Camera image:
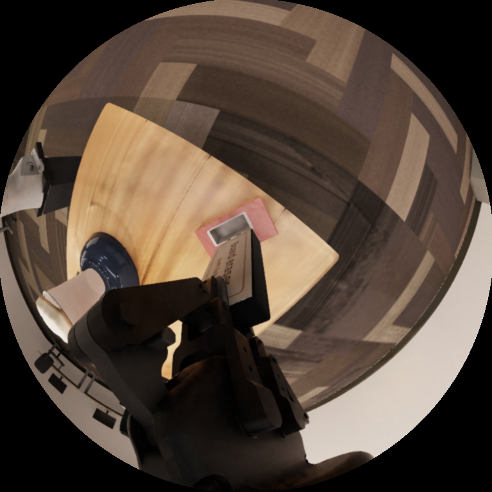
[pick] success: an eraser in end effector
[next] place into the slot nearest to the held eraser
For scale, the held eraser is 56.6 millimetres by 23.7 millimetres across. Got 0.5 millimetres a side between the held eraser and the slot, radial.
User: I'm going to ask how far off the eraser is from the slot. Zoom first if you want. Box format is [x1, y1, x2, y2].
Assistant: [170, 190, 300, 320]
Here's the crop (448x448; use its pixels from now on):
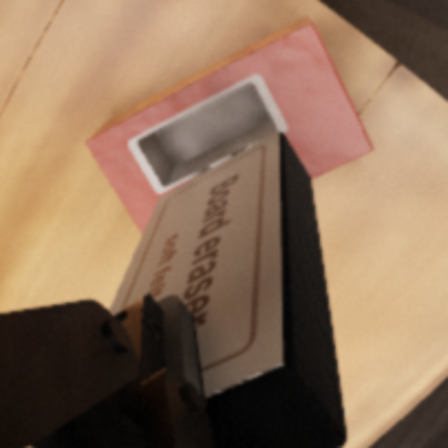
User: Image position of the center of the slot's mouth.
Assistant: [206, 136]
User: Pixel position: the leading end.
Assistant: [233, 188]
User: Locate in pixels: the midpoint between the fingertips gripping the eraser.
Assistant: [184, 385]
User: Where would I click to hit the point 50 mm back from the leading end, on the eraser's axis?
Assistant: [222, 250]
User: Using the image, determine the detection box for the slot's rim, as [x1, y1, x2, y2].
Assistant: [135, 80, 279, 188]
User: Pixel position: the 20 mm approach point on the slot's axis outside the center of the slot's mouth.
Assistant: [200, 149]
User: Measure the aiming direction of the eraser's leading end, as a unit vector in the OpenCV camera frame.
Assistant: [0.02, -0.38, 0.92]
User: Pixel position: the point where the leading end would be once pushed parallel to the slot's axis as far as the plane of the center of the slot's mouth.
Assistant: [238, 163]
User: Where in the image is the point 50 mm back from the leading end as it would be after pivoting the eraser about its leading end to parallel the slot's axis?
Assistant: [222, 247]
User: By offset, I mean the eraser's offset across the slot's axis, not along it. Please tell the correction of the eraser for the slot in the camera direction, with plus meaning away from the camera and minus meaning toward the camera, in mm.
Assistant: -7.9 mm
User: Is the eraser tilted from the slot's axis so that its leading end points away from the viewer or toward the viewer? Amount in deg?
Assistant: Toward, 1°
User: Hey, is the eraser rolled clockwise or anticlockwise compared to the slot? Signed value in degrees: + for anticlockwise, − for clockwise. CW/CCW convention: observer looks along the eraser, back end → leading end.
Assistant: 4
